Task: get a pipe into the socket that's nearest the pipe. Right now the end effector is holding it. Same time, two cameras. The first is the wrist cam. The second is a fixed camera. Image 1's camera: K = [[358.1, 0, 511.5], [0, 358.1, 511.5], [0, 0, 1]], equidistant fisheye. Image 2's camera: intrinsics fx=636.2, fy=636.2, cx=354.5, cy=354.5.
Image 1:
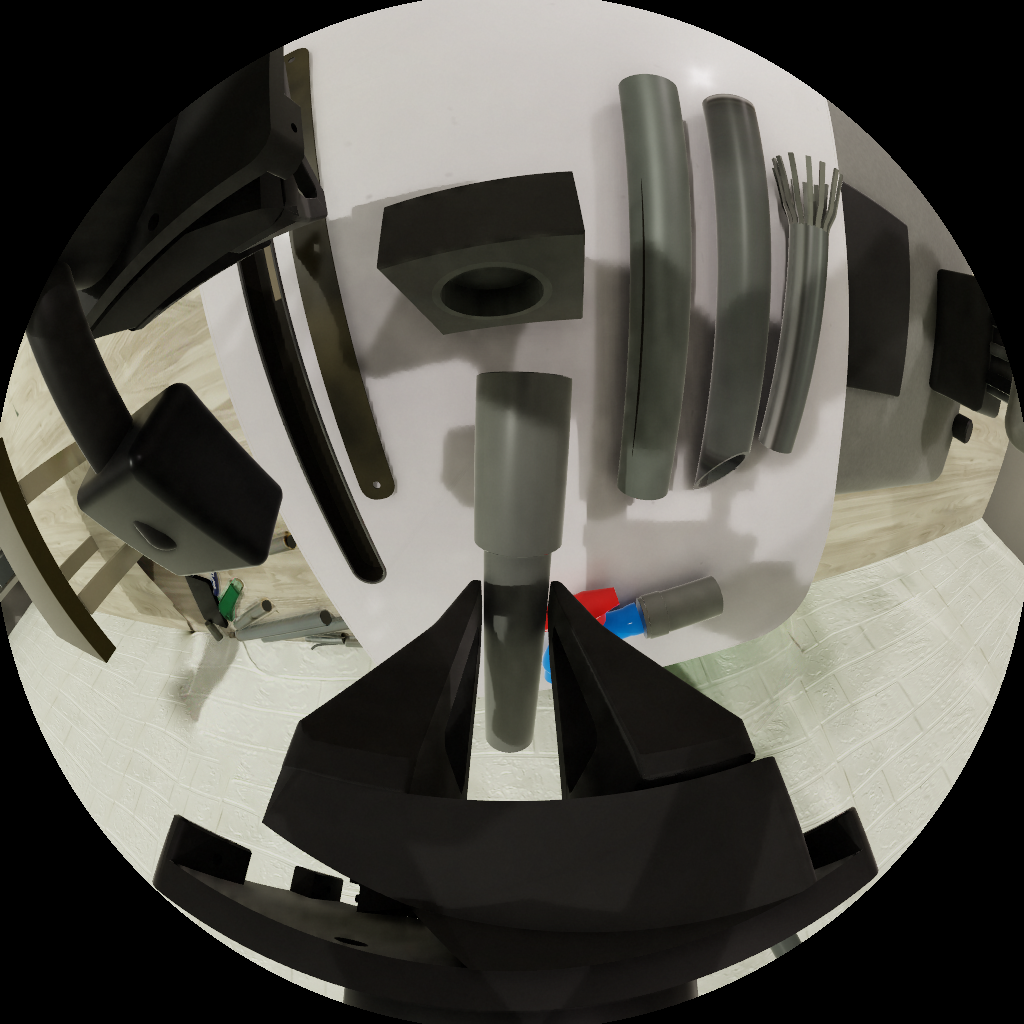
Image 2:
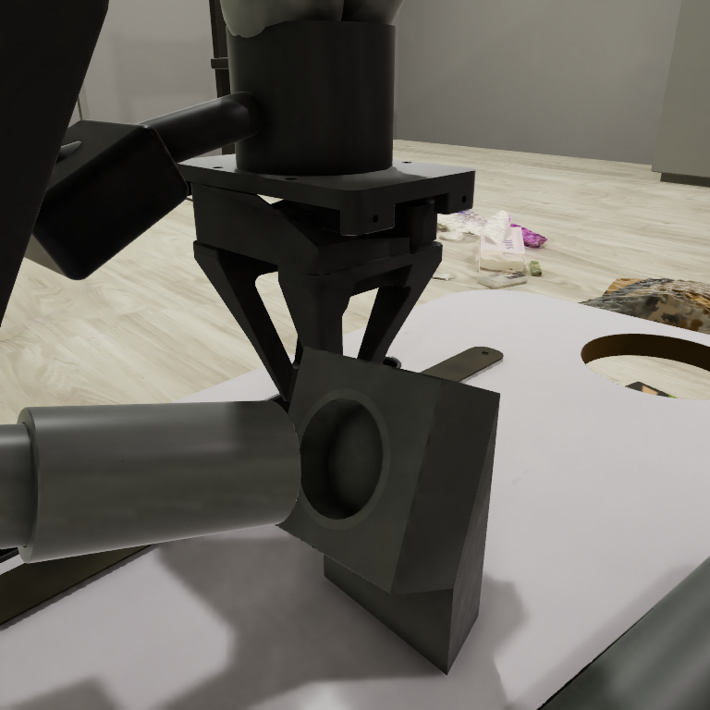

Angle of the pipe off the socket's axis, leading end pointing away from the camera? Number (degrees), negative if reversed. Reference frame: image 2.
-9.0
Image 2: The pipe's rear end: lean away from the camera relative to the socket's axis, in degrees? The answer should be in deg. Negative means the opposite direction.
9.0
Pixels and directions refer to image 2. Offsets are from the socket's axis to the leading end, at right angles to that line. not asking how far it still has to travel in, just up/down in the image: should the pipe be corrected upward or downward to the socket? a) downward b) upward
b
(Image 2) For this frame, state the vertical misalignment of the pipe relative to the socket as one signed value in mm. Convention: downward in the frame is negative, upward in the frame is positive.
-2.4 mm
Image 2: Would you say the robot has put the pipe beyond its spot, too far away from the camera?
No
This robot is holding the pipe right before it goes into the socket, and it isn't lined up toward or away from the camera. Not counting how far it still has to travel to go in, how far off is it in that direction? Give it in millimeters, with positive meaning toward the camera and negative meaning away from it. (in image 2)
+7.4 mm
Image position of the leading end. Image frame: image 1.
(524, 376)
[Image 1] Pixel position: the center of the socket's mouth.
(492, 294)
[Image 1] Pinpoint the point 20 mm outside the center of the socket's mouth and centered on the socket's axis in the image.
(495, 354)
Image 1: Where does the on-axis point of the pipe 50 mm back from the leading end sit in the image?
(517, 546)
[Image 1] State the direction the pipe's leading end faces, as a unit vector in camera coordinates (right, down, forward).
[0.03, -0.96, -0.28]
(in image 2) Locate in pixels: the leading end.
(270, 461)
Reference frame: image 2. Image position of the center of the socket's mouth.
(337, 457)
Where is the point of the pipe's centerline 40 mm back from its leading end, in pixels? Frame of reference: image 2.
(73, 479)
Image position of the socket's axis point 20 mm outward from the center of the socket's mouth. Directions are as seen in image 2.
(276, 451)
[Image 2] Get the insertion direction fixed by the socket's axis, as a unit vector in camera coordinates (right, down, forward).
[0.70, 0.18, 0.69]
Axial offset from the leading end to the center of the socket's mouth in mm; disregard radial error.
27.3 mm
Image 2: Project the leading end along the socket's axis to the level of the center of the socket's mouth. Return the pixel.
(357, 469)
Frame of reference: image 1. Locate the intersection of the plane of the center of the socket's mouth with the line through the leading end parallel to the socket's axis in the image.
(518, 292)
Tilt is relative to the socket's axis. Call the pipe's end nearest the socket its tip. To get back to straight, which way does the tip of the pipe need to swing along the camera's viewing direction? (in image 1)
Away from the camera
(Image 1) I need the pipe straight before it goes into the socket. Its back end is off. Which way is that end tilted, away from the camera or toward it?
Away from the camera.
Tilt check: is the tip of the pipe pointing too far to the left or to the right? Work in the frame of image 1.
right
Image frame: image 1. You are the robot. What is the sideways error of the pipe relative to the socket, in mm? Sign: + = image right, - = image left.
+7.8 mm
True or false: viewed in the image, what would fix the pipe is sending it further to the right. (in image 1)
False
